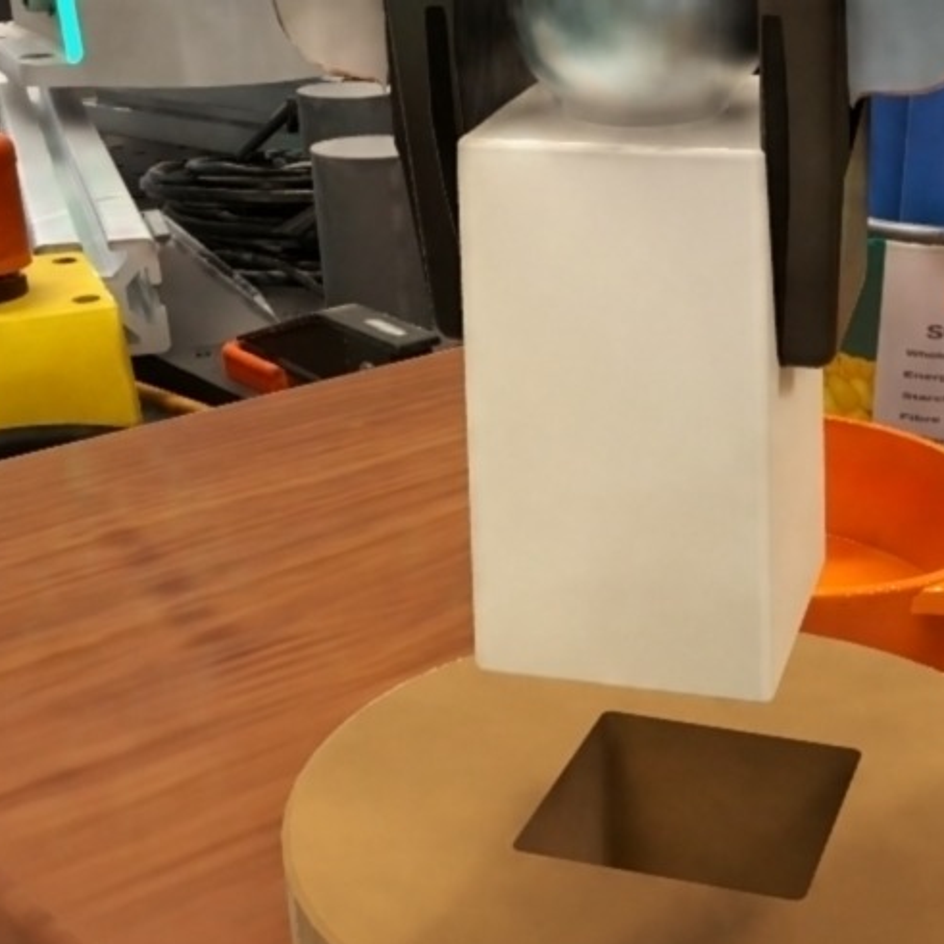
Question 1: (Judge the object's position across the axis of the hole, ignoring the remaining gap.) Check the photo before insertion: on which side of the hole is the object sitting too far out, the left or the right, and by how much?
The left, 4.8 mm
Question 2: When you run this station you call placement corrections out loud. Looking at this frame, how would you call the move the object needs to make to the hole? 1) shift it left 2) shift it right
2
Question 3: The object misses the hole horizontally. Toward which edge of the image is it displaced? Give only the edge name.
left
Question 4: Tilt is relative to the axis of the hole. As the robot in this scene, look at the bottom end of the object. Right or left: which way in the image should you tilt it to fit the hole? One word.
left
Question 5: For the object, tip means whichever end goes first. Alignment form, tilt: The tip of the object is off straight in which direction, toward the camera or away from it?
The tip is off straight by 4° away from the camera.
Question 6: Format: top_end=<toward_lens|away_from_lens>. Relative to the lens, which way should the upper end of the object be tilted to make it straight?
top_end=away_from_lens
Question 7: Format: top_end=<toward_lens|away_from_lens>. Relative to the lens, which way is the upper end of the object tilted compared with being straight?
top_end=toward_lens
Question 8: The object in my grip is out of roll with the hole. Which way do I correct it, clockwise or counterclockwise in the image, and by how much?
Clockwise, by 2°.
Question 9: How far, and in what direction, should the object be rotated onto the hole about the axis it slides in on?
2 degrees clockwise
